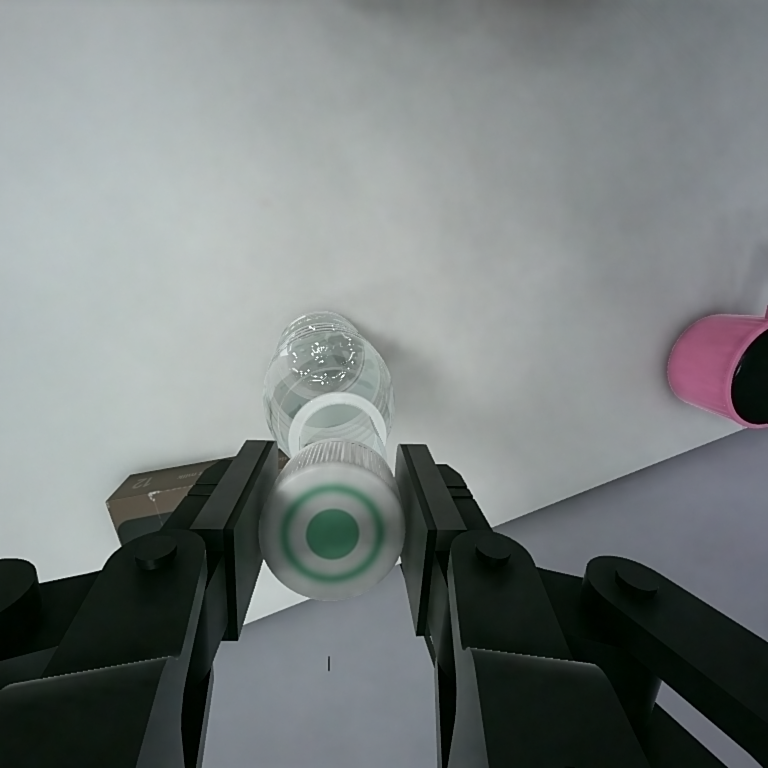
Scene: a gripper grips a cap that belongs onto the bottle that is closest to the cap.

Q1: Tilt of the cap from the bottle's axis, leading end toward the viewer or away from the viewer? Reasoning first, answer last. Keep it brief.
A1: If it were straight, the cap would be seen about 31° from end-on
It's seen about 22° from end-on
Its back end leans 31 - 22 = 9° toward the viewer, so its leading end points away from the viewer
=> away
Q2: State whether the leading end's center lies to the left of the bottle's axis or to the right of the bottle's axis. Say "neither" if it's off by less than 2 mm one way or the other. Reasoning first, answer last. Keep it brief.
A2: Leading end at (337, 496), bottle at (344, 464)
Gap along the axis ≈ 13.9 mm
Pushed straight on, it lands at (333, 470)
Its miss has a component of 11.8 px to the left
Scale that way ≈ 3.56 px/mm
Offset = 11.8 / 3.56 = 3.3 mm
=> left
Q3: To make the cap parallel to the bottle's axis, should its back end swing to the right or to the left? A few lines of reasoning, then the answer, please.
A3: Leading end at (337, 496)
10 mm back along its center line: (335, 513)
If it were straight, that would be at (340, 519)
The difference has a component of 4.3 px to the left
At about 4.49 px/mm, that's 4.3 / 4.49 = 1.0 mm
Its back end leans asin(1.0 / 10) = 6° that way, so its leading end points to the right
=> right
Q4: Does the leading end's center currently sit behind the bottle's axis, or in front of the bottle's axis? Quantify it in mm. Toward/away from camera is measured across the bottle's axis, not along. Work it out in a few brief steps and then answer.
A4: Leading end at (337, 496), bottle at (344, 464)
Gap along the axis ≈ 13.9 mm
Pushed straight on, it lands at (333, 470)
Its miss has a component of 2.7 px away from the viewer
Scale that way ≈ 3.17 px/mm
Offset = 2.7 / 3.17 = 0.9 mm
=> 0.9 mm behind
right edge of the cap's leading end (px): (395, 484)
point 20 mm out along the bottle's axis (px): (352, 503)
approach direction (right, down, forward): [-0.20, -0.26, 0.94]
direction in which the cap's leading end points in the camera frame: [-0.08, -0.11, 0.99]
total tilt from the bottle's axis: 11°
